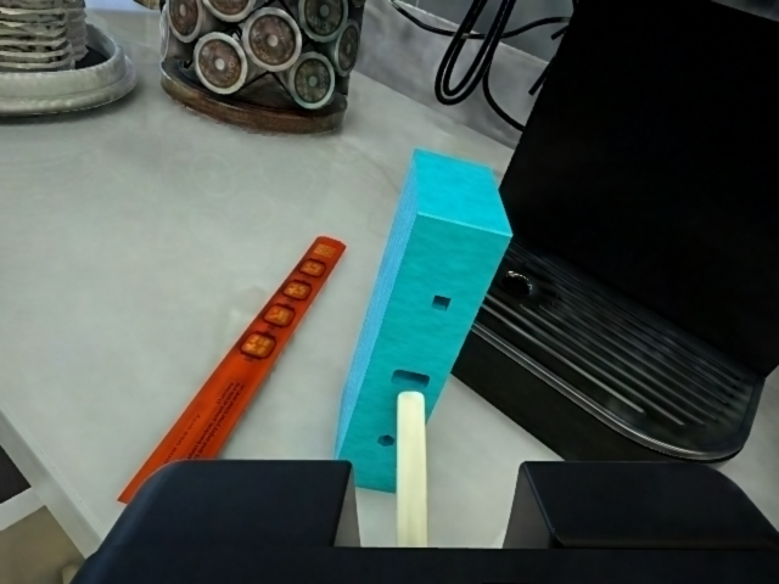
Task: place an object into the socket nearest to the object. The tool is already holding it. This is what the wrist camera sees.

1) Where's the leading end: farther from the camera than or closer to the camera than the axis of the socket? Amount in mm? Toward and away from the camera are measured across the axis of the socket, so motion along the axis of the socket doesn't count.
0.3 mm closer
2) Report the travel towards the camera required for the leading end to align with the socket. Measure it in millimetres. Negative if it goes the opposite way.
-0.3
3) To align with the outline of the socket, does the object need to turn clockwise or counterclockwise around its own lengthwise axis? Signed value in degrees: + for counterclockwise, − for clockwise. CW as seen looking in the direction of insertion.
-14
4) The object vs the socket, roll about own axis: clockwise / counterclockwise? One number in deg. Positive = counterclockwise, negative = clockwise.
14
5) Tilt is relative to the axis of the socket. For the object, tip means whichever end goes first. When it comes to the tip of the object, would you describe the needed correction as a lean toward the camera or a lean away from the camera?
Away
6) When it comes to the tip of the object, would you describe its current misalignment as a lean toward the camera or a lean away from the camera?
Toward
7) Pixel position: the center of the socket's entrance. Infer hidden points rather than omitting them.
(410, 379)
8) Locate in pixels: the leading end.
(410, 392)
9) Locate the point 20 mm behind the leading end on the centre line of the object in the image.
(411, 449)
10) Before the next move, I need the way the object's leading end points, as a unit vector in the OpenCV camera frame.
[0.01, -0.80, 0.59]
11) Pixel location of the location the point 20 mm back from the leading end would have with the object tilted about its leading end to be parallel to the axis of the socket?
(411, 439)
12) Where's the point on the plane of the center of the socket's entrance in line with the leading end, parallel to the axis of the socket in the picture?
(410, 378)
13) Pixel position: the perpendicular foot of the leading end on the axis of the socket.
(410, 393)
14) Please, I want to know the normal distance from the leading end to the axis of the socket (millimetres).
0.4
